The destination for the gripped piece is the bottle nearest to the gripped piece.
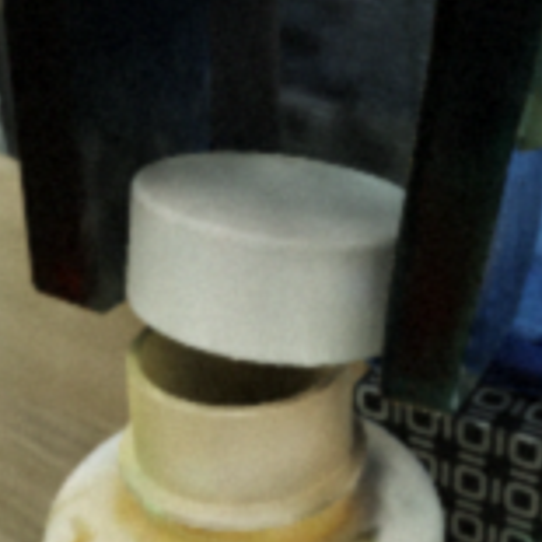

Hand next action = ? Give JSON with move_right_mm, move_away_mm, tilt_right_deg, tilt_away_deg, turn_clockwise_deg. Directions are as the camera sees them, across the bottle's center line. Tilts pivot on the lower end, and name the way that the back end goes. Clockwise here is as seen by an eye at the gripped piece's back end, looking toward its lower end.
{"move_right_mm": -3.6, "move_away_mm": -1.2, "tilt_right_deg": -7, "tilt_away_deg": -6, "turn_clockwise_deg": 0}
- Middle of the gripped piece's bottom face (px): (276, 304)
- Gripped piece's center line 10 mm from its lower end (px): (285, 203)
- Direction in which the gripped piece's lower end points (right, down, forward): [-0.16, 0.89, 0.44]
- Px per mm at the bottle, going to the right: 10.5
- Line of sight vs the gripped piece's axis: 67 deg
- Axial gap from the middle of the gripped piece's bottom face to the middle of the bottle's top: 4 mm
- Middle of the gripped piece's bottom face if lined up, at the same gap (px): (237, 311)
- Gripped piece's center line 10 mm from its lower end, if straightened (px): (273, 206)
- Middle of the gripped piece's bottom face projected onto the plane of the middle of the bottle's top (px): (277, 342)
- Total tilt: 9 deg
